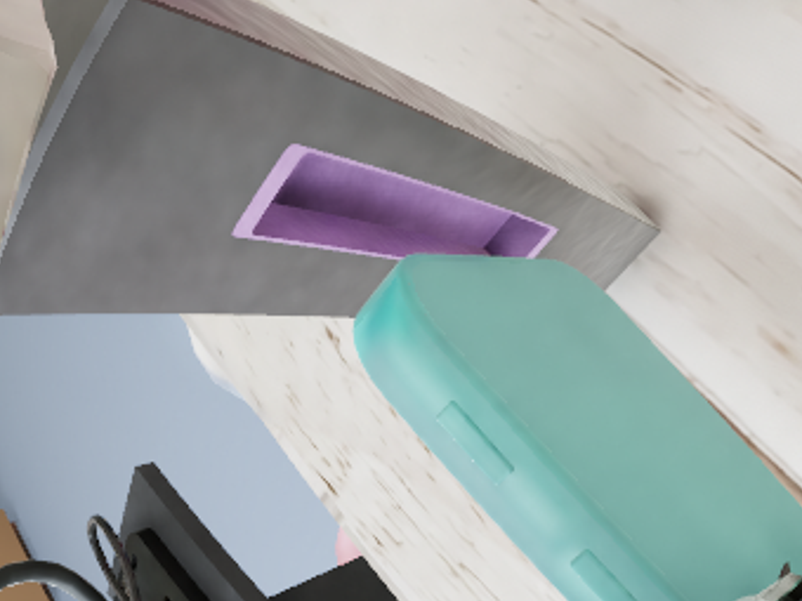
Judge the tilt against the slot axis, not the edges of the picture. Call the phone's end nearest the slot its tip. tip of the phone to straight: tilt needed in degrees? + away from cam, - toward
+7°
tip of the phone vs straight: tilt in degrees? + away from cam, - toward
-7°
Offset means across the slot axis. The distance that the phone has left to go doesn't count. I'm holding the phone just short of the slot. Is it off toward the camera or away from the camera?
It's off toward the camera.
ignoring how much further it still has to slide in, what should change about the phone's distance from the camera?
make it farther
